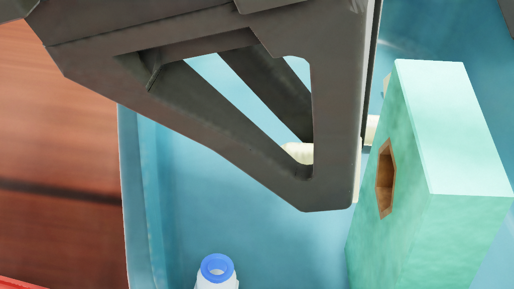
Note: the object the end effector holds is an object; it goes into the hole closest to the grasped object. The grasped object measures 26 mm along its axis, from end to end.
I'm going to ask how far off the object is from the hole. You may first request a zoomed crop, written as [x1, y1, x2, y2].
[320, 50, 500, 230]
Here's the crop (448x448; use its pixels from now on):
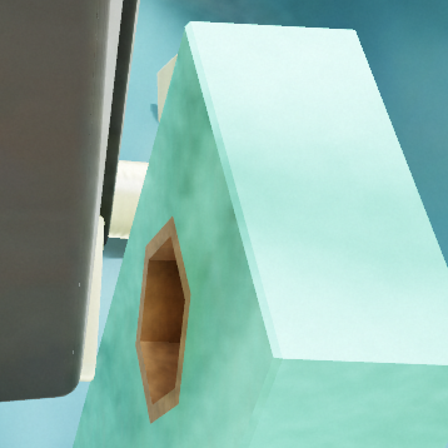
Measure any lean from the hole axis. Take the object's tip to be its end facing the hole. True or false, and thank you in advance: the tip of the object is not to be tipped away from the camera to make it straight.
False
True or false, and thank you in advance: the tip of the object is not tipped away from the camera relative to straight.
True
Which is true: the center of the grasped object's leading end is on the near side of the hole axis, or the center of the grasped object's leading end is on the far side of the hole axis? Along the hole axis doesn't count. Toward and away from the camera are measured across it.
Near side
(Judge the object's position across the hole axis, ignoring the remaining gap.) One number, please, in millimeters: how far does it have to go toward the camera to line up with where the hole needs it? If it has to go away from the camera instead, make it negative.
-10.7 mm
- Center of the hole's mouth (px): (161, 321)
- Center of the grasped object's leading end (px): (99, 300)
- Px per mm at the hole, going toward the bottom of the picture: 8.7
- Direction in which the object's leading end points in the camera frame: [0.99, 0.06, -0.14]
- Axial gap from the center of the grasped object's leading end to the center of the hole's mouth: 9.7 mm
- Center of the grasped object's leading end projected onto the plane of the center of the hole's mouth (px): (186, 303)
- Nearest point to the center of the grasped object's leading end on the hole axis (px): (78, 317)
